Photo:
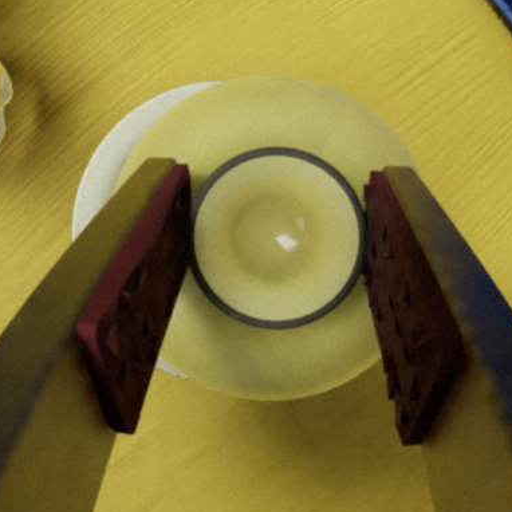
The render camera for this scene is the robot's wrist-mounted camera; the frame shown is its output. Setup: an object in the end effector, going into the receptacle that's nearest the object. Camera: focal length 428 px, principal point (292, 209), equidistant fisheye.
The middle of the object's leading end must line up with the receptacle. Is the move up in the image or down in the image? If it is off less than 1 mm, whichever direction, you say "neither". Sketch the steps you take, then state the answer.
Leading end at (271, 237), receptacle at (217, 230)
Gap along the axis ≈ 27.3 mm
Pushed straight in, it lands at (269, 237)
Its miss has a component of 7.3 px down in the image
Scale that way ≈ 3.52 px/mm
Offset = 7.3 / 3.52 = 2.1 mm
Answer: up
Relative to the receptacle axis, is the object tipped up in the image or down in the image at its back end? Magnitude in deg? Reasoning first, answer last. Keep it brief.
Leading end at (271, 237)
30 mm back along its center line: (276, 238)
If it were straight, that would be at (276, 237)
The difference has a component of 0.5 px down in the image
At about 6.62 px/mm, that's 0.5 / 6.62 = 0.1 mm
Its back end leans asin(0.1 / 30) = 0° that way
Answer: 0 deg
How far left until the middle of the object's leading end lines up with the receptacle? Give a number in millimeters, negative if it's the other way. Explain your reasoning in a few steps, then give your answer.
Leading end at (271, 237), receptacle at (217, 230)
Gap along the axis ≈ 27.3 mm
Pushed straight in, it lands at (269, 237)
Its miss has a component of 52.4 px right
Scale that way ≈ 3.51 px/mm
Offset = 52.4 / 3.51 = 14.9 mm
Answer: +14.9
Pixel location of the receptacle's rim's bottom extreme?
(219, 377)
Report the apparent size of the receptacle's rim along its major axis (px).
292
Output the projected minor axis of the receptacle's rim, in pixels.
287
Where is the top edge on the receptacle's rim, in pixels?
(220, 84)
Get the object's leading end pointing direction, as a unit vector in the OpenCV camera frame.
[-0.07, 0.06, 1.00]
